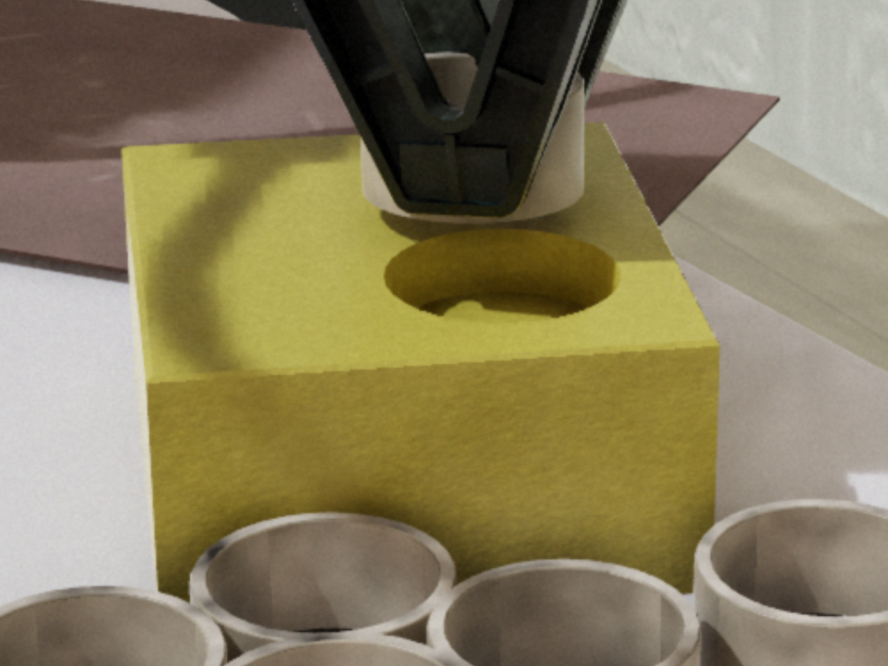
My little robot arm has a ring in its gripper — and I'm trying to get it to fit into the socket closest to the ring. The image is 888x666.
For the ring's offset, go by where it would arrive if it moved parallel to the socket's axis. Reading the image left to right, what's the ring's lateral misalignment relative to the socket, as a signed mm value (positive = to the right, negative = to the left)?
-3.3 mm
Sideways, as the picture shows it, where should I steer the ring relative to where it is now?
Further right
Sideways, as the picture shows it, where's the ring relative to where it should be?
Too far left
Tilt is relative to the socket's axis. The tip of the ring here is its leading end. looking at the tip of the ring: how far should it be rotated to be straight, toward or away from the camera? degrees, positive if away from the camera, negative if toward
+4.3°
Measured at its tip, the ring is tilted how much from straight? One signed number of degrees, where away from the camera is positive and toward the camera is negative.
-4.3°
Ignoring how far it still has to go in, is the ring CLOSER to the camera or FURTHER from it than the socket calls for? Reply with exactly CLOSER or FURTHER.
FURTHER
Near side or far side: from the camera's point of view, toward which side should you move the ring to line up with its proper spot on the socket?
Near side
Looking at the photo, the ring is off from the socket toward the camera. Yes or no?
No
